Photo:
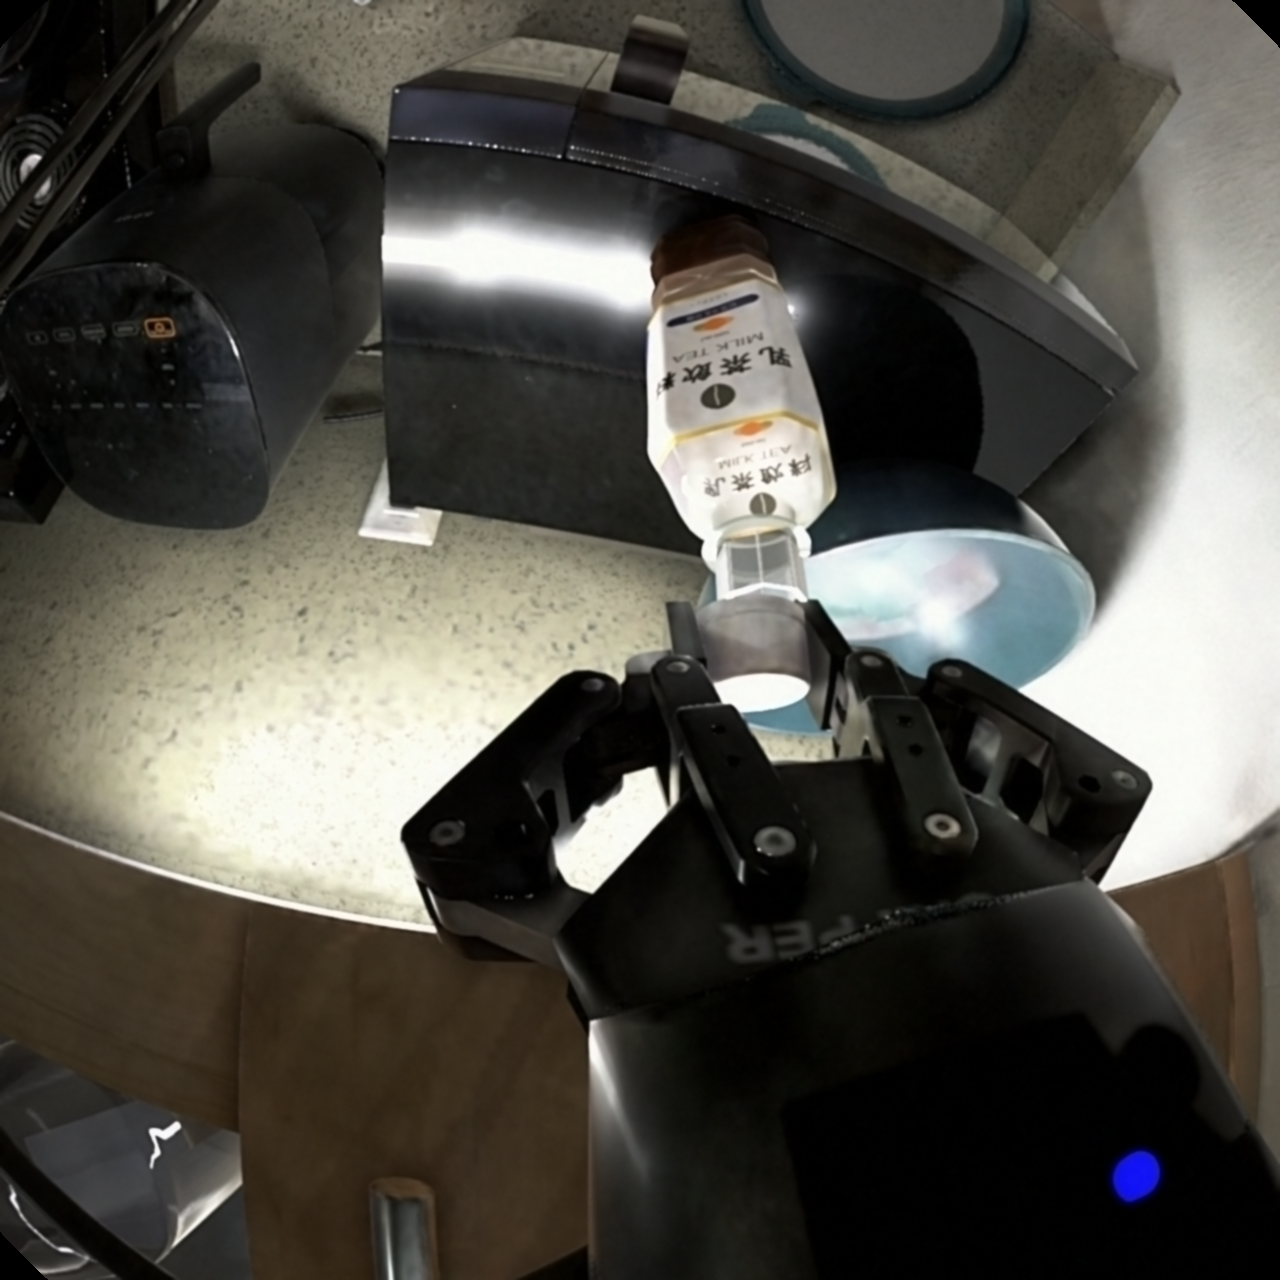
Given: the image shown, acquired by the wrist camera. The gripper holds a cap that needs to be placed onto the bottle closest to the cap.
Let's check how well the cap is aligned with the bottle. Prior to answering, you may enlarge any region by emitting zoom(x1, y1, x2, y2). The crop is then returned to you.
zoom(660, 510, 900, 750)
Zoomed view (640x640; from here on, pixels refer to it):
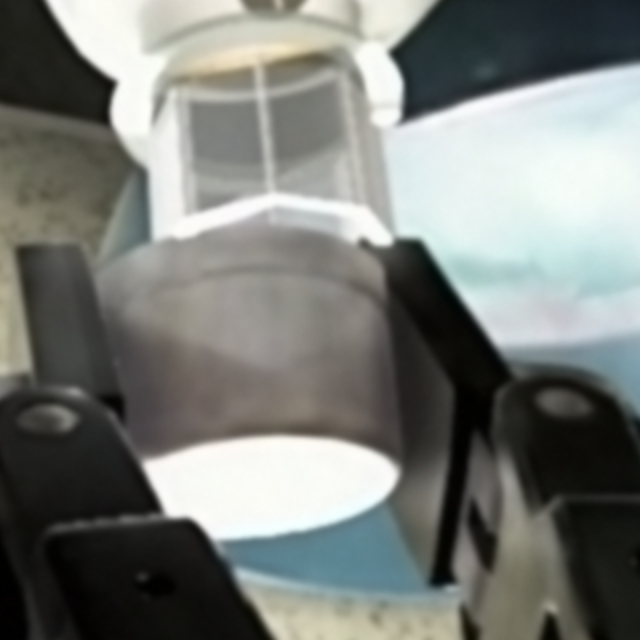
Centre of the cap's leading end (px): (232, 290)
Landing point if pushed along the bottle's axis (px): (228, 241)
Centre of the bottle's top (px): (277, 264)
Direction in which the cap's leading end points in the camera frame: [-0.02, -0.92, 0.38]

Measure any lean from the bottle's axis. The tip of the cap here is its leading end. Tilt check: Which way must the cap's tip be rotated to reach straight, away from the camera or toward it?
The tip must be rotated 7° away from the camera.
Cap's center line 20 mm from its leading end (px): (248, 475)

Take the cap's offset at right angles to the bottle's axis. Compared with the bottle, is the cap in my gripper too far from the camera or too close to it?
It's too close to the camera.

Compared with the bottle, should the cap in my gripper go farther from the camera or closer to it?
It should go farther from the camera.

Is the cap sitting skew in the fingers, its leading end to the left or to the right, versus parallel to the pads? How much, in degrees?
Right, 1 deg
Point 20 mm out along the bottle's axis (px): (292, 430)
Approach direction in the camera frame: [0.02, -0.87, 0.48]
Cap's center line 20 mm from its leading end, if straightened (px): (245, 466)
